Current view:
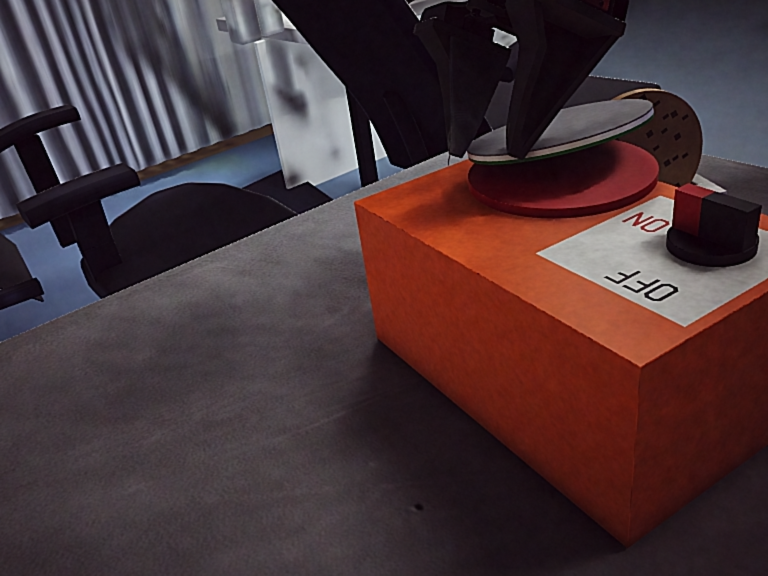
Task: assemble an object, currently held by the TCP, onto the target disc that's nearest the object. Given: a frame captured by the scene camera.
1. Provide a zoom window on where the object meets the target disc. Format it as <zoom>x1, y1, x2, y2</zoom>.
<zoom>400, 0, 740, 340</zoom>
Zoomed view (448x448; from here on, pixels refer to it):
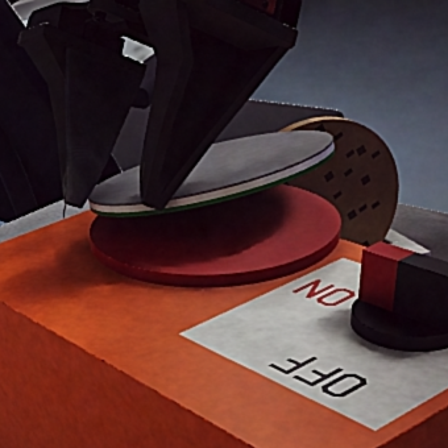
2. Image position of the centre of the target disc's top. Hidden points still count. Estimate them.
(211, 222)
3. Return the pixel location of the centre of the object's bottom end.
(207, 178)
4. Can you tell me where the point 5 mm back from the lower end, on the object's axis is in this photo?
(205, 167)
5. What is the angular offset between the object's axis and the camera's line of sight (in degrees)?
79 deg
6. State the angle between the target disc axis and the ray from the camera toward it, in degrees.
68 deg
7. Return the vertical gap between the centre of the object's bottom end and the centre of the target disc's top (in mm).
15.5 mm
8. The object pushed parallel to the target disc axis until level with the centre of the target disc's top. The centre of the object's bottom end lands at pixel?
(207, 209)
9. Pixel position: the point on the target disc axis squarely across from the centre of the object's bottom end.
(211, 190)
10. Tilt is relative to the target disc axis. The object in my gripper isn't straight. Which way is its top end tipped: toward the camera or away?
Away from the camera.
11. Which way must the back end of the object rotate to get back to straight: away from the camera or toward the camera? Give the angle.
Toward the camera, 9°
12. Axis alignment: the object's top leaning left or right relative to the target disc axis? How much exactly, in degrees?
left, 10 deg
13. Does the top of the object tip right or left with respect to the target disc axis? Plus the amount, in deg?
left, 10 deg
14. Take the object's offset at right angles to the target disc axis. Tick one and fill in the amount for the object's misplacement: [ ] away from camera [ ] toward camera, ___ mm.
Away from camera, 15.7 mm
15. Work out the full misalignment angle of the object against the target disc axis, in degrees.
13 deg
